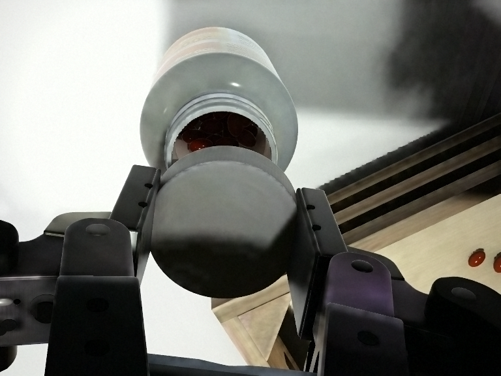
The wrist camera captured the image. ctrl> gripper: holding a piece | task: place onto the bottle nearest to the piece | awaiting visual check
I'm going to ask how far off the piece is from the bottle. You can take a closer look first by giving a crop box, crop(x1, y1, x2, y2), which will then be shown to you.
crop(80, 70, 330, 320)
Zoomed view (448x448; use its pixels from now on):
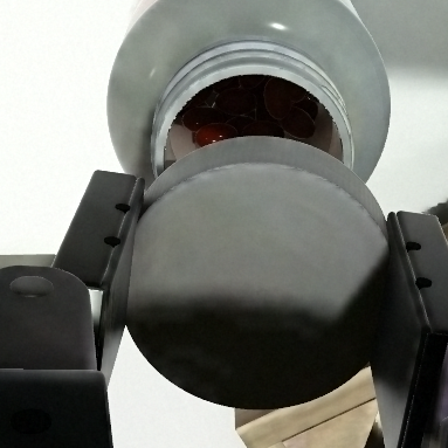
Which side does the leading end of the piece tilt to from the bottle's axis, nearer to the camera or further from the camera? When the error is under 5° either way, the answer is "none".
none
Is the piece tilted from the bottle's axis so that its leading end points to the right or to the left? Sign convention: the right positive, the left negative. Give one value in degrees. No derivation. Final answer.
+3
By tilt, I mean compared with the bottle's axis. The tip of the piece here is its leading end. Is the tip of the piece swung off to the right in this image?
Yes.
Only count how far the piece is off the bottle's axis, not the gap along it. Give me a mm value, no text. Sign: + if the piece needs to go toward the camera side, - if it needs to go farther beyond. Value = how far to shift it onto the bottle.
5.4
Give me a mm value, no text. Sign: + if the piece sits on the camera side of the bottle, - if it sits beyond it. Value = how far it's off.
-5.4
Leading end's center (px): (259,260)
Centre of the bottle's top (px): (253,161)
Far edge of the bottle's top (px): (261,250)
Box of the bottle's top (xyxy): [154, 65, 351, 249]
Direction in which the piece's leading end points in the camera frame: [-0.02, -0.40, 0.92]
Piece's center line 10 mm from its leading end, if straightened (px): (262,291)
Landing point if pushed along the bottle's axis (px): (254,189)
